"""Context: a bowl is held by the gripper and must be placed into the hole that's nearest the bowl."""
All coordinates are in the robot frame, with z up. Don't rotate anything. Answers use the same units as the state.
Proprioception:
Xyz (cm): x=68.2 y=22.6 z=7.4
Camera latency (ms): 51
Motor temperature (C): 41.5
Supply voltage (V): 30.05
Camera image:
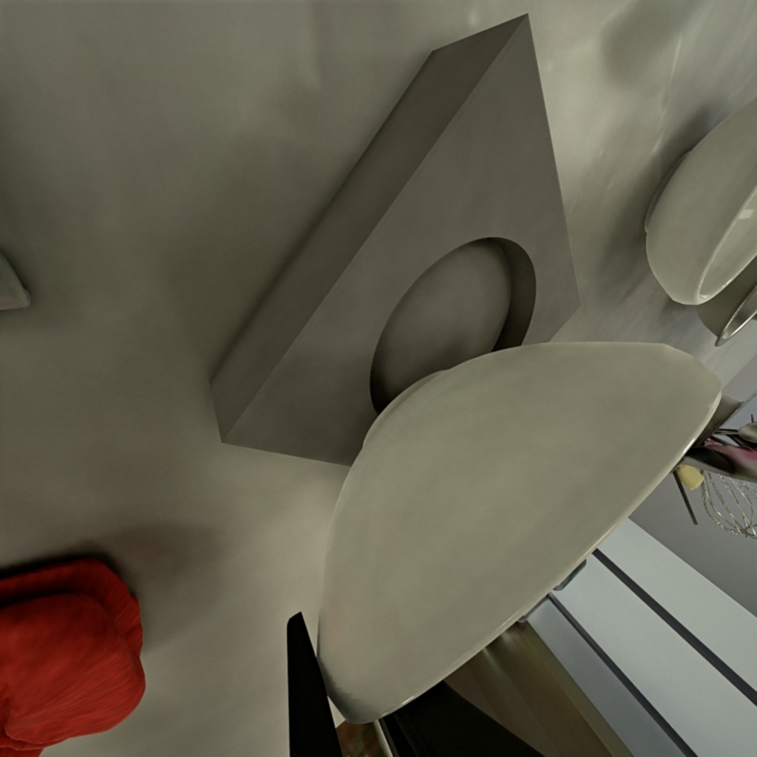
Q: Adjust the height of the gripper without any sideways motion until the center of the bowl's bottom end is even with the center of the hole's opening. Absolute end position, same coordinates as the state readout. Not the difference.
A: x=68.2 y=22.6 z=6.9
